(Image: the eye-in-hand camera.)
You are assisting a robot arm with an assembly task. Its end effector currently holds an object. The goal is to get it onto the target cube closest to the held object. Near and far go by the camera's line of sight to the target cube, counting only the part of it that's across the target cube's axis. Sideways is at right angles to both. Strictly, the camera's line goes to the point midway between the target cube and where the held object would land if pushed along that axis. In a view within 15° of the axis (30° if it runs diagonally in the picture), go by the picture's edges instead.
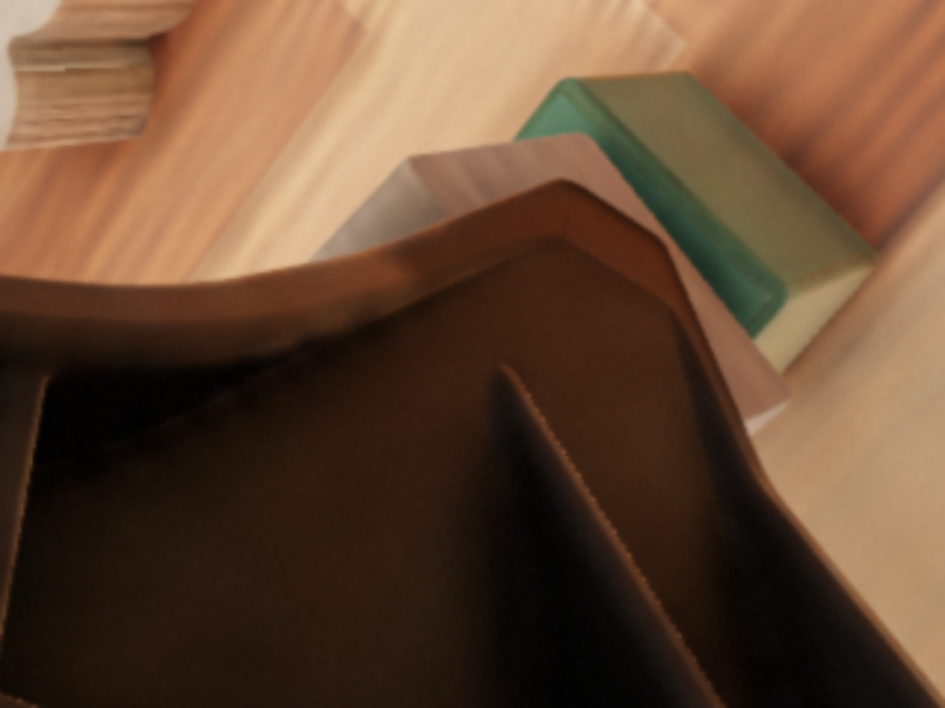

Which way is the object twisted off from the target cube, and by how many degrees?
Clockwise, 6°
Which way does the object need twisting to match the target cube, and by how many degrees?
Counterclockwise, 6°
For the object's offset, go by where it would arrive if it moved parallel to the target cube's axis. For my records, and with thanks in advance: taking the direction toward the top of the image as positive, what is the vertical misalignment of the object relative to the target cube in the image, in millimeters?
-5.9 mm
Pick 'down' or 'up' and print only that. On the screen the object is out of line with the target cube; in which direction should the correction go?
up
